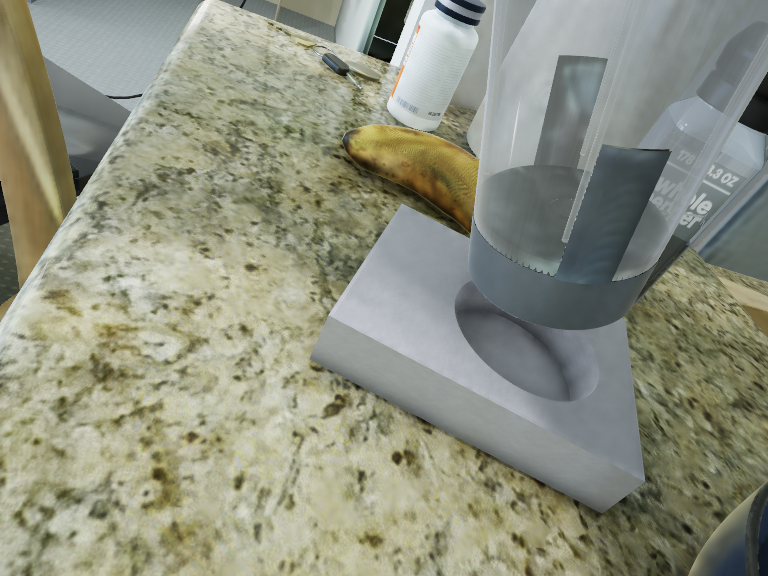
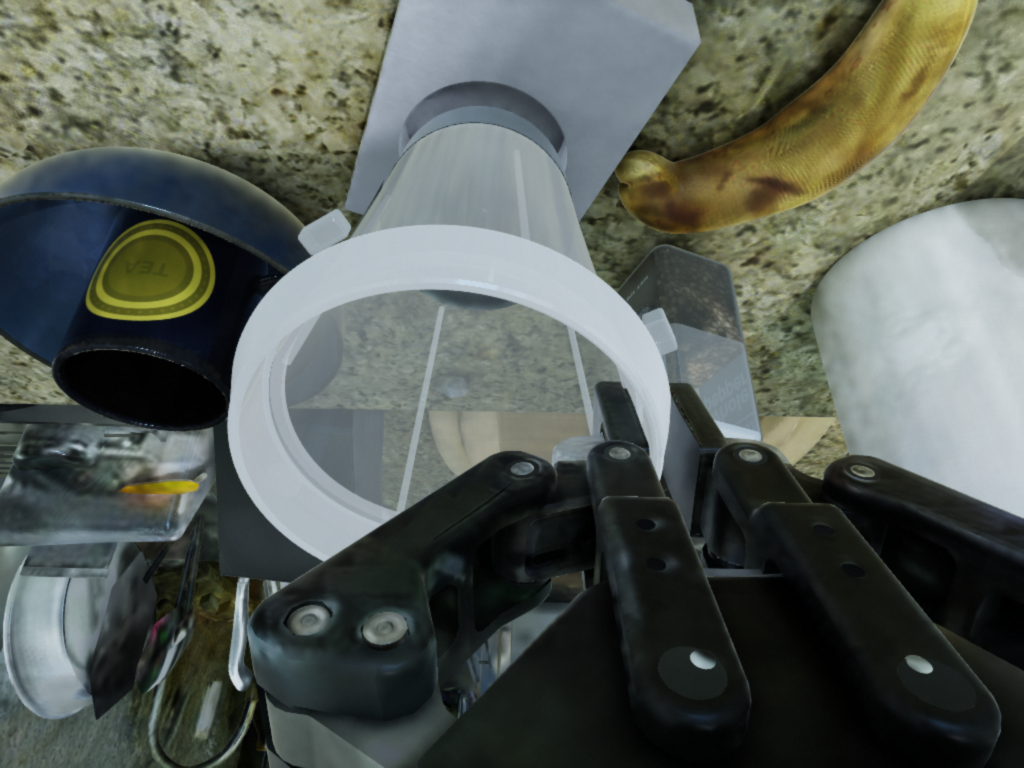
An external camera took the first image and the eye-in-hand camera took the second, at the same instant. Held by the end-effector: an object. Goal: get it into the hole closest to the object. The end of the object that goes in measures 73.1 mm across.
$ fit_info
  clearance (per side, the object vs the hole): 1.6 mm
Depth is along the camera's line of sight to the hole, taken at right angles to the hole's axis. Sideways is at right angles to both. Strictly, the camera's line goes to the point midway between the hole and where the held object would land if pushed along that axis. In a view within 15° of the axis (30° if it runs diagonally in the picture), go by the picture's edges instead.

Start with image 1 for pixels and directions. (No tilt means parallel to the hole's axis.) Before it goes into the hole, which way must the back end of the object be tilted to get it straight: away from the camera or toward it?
The back end must be tilted 11.5° away from the camera.
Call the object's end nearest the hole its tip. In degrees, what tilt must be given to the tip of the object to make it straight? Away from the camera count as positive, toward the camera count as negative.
-11.5°
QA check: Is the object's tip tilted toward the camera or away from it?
The tip is tilted 11.5° away from the camera.
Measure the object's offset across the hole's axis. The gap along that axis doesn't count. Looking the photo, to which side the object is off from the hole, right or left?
Left
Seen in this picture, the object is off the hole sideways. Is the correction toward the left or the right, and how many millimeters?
Toward the right, 8.7 mm
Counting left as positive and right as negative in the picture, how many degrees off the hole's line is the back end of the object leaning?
15.2°
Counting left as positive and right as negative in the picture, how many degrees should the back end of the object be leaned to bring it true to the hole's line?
-15.2°
